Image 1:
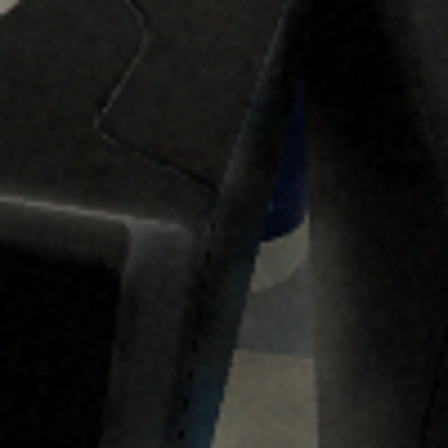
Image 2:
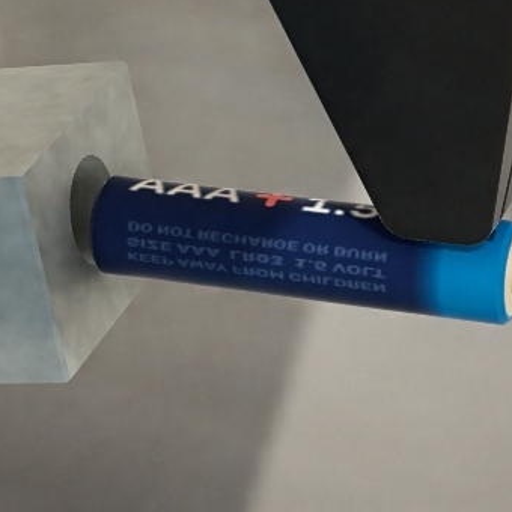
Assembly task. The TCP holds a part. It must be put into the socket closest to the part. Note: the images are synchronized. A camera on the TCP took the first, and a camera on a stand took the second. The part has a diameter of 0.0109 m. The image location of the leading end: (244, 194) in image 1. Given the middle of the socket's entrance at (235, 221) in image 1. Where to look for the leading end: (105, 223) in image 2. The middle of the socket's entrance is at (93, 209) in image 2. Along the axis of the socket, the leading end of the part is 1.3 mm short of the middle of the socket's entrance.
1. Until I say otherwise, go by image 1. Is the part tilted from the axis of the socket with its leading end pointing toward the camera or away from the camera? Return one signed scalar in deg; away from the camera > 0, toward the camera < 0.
-9.2
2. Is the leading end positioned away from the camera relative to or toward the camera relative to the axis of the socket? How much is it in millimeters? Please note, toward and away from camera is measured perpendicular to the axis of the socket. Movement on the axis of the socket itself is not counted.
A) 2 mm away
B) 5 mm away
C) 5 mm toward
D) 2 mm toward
A
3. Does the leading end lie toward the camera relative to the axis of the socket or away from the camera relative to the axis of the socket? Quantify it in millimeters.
away, 2 mm
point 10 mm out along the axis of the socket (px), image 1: (251, 138)
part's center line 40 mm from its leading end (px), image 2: (461, 267)
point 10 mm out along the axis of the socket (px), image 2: (176, 206)
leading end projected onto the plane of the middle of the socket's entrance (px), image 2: (94, 224)
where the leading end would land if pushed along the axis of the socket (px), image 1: (242, 204)
